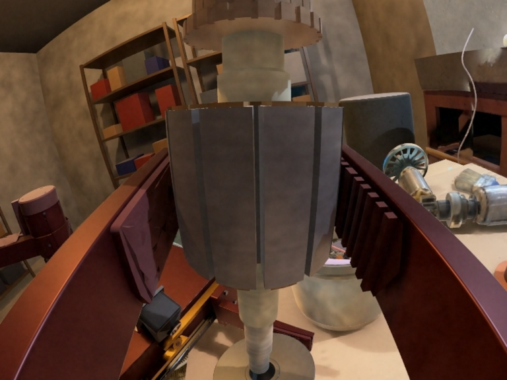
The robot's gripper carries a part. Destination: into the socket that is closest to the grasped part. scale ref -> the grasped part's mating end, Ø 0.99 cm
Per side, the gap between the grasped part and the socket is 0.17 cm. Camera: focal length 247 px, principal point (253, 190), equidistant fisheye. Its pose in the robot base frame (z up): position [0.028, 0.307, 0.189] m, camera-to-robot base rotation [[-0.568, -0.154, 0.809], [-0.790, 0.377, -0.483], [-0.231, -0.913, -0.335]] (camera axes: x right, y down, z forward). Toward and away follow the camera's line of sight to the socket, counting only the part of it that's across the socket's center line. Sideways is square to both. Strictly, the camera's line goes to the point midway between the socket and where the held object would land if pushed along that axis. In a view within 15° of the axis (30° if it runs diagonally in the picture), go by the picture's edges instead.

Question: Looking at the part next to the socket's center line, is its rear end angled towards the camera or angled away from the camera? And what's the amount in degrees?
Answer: 4 degrees towards
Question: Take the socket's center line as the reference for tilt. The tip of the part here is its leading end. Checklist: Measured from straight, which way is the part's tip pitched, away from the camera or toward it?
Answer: The tip is pitched 4° away from the camera.
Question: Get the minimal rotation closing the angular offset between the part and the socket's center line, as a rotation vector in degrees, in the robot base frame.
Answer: [-10, 7, 0]
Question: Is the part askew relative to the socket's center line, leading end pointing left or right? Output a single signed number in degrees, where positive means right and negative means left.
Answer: -11
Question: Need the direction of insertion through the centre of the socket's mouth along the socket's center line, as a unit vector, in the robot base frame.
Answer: [0.00, 0.00, -1.00]
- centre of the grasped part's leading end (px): (259, 366)
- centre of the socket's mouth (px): (262, 371)
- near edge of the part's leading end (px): (262, 374)
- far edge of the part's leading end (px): (255, 359)
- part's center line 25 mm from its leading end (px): (258, 341)
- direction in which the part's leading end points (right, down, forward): [0.02, 0.94, 0.35]
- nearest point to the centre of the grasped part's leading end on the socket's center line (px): (259, 366)
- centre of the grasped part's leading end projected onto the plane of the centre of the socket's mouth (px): (261, 371)
